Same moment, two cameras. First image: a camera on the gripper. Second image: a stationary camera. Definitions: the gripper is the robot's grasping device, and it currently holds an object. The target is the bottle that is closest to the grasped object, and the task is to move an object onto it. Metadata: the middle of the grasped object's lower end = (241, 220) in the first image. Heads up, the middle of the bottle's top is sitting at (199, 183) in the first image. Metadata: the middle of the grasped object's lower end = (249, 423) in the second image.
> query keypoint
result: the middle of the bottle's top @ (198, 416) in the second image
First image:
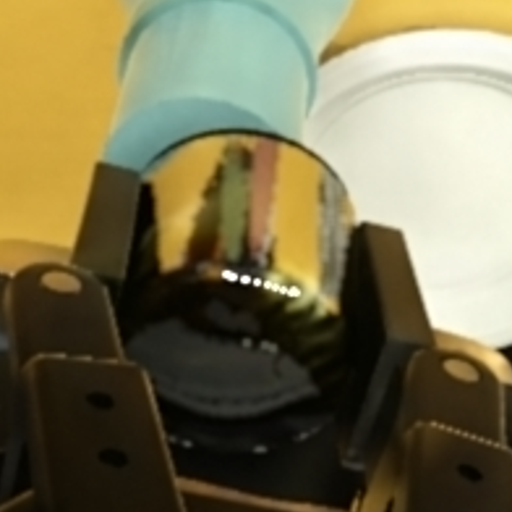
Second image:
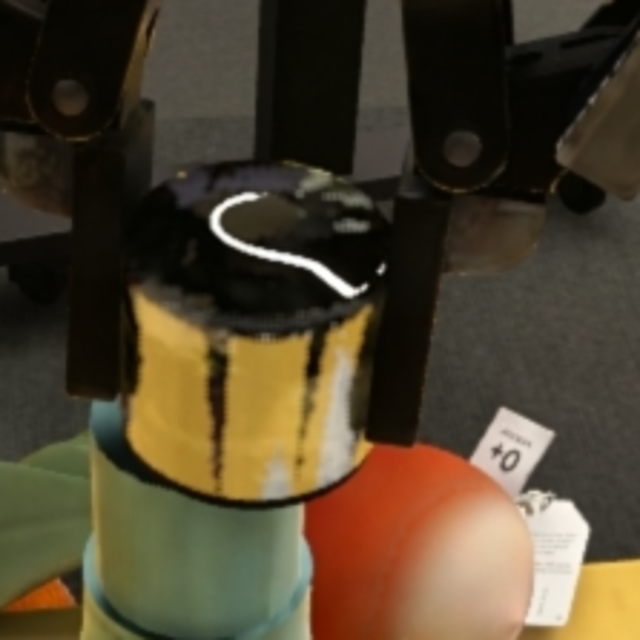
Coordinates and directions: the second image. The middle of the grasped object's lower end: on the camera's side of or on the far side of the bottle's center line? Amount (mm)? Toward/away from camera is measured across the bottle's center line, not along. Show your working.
The second image: leading end at (249, 423), bottle at (198, 416)
The first image: leading end at (241, 220), bottle at (199, 183)
Let g be the gap along the axis, d the offset away from the second image's camera, and s the offset to the right in the second image
s ≈ 7.3 mm
In the second image it looks -0.8 mm out along the axis: 0.74 g + 0.67 d - 0.01 s = -0.8
In the first image it looks 4.8 mm out along the axis: 0.61 g - 0.79 d - 0.03 s = 4.8
Solving: g = 2.8 mm, d = -4.2 mm
So: 4.2 mm to the camera's side
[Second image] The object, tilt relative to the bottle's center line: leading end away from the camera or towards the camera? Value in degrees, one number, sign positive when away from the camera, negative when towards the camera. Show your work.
Leading end at (249, 423)
30 mm back along its center line: (256, 256)
If it were straight, that would be at (256, 256)
The difference has a component of 0.4 px away from the camera
At about 4.61 px/mm, that's 0.4 / 4.61 = 0.1 mm
Its tail end leans asin(0.1 / 30) = 0° that way
So: 0
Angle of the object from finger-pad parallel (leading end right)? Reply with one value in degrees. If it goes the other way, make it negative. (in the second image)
1
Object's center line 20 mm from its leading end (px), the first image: (232, 304)
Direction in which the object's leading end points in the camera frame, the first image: [0.05, -0.66, 0.75]
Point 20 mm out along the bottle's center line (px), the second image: (200, 309)
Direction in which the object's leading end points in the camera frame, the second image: [-0.02, 0.70, 0.71]
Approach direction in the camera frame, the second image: [-0.01, 0.70, 0.72]
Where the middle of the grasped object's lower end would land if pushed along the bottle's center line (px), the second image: (248, 437)
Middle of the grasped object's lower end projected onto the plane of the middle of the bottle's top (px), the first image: (242, 209)
